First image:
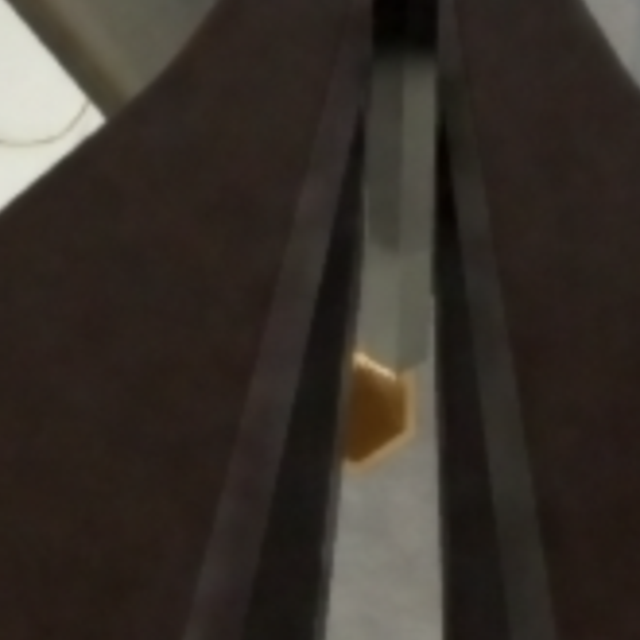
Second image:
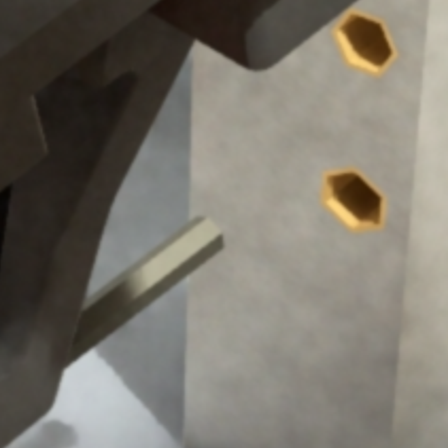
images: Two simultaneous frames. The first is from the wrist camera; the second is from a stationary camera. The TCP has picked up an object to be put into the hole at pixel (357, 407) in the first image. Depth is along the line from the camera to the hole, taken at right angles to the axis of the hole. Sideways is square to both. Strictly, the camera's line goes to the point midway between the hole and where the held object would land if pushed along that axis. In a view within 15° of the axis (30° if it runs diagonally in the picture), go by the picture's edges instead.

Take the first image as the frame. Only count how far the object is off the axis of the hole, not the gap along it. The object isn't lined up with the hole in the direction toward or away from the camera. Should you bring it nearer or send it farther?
Farther
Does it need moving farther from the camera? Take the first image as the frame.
Yes.
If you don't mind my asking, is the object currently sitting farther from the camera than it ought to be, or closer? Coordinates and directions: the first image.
closer
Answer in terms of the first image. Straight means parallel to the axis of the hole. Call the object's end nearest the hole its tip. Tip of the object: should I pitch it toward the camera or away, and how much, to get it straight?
Away, 4.7°
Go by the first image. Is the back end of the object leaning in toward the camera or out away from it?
away
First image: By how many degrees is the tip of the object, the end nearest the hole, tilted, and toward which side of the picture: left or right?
16.3° to the left
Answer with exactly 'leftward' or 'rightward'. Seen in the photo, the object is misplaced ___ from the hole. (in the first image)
rightward
